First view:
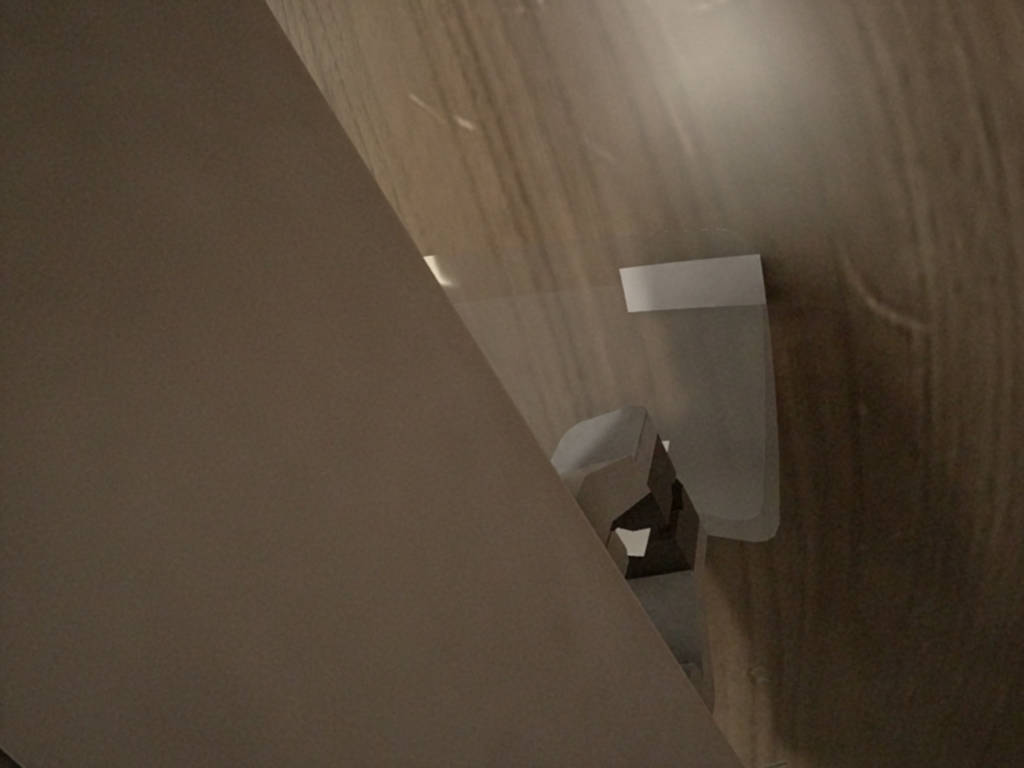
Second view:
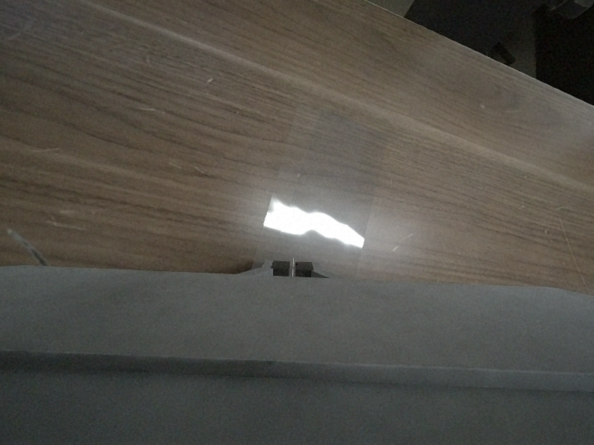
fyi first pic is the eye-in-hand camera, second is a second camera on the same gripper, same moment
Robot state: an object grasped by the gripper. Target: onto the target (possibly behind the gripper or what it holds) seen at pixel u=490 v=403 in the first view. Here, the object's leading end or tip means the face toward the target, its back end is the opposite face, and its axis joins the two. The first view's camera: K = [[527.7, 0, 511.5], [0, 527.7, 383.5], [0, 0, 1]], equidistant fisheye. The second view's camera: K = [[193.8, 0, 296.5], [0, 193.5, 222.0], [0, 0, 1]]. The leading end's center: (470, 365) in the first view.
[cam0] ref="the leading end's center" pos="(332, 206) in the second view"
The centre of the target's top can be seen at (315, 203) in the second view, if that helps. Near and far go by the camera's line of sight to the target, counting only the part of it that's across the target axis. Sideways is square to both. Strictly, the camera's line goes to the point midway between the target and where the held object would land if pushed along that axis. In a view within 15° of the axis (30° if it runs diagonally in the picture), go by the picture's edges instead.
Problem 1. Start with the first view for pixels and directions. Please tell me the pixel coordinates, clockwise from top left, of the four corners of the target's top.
(318, 315), (761, 252), (781, 546), (373, 468)

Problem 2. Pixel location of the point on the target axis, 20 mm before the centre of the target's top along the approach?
(438, 437)

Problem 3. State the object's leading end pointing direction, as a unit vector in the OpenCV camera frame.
[0.63, -0.38, 0.68]

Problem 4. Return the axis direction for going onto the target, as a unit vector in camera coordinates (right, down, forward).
[0.61, -0.39, 0.69]

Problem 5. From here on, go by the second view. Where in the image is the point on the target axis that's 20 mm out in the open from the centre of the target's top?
(324, 195)

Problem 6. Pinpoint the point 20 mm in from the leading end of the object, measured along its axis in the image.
(344, 199)

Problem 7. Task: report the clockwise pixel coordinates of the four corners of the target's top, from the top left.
(298, 99), (371, 128), (334, 320), (241, 301)

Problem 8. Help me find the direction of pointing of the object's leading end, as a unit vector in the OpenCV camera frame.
[-0.21, 0.15, 0.96]

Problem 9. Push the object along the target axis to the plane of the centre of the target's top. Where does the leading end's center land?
(330, 207)

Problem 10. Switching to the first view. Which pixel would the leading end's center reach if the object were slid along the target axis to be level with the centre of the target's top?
(476, 362)

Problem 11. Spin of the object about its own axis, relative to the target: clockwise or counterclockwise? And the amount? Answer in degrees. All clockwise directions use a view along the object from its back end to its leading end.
3.9° clockwise

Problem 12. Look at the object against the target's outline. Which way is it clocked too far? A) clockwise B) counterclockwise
A

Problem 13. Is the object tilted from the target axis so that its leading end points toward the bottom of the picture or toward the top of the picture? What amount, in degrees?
0.9° down

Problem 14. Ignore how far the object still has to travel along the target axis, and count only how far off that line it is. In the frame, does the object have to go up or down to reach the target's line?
It has to go down in the frame.

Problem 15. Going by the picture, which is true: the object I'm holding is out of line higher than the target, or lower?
higher

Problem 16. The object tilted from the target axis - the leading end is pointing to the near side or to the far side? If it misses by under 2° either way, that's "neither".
neither

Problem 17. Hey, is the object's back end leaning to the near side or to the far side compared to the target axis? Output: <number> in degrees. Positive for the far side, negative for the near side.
+0.8

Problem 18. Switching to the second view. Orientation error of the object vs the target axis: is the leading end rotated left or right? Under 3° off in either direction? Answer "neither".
neither

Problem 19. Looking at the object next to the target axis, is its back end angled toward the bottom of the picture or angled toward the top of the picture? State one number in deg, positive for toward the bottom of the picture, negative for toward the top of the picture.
-0.9
